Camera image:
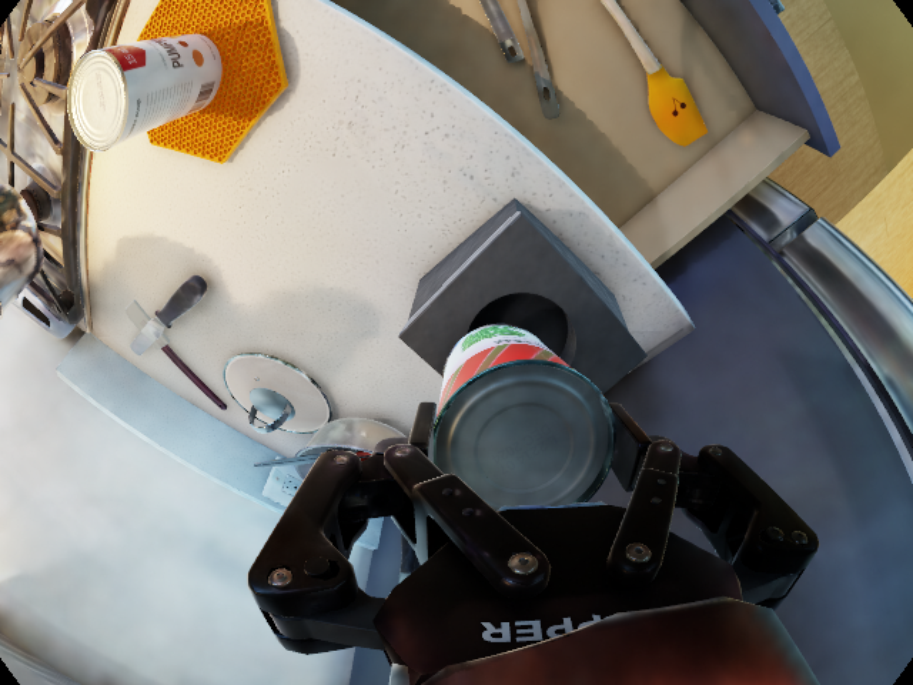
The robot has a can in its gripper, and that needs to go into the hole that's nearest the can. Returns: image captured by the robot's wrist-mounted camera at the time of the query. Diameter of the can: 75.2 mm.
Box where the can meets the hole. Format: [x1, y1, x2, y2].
[320, 240, 650, 570]
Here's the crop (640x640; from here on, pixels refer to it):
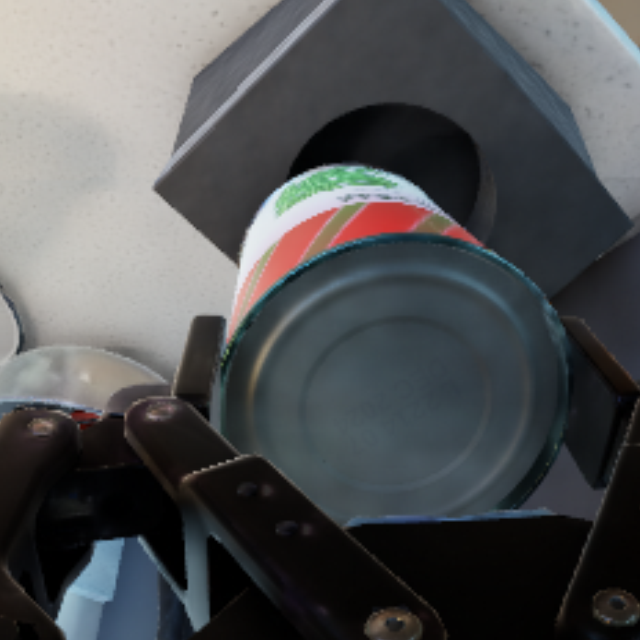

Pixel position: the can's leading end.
(347, 271)

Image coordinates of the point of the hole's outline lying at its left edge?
(283, 224)

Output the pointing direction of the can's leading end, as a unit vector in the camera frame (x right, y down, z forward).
[0.01, -0.17, 0.99]

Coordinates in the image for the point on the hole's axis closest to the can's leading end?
(396, 237)

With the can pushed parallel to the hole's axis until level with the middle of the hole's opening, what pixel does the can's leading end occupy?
(345, 241)

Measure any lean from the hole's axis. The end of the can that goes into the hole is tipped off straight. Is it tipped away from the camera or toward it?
away

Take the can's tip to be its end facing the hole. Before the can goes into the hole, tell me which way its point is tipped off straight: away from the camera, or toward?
Away

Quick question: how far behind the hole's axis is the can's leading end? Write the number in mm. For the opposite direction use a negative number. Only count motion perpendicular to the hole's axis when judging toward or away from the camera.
+10

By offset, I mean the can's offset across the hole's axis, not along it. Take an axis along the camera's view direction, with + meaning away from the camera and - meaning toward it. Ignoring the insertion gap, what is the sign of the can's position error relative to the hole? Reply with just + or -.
+

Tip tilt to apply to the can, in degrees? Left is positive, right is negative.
-5°

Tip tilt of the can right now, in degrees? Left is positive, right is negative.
+5°
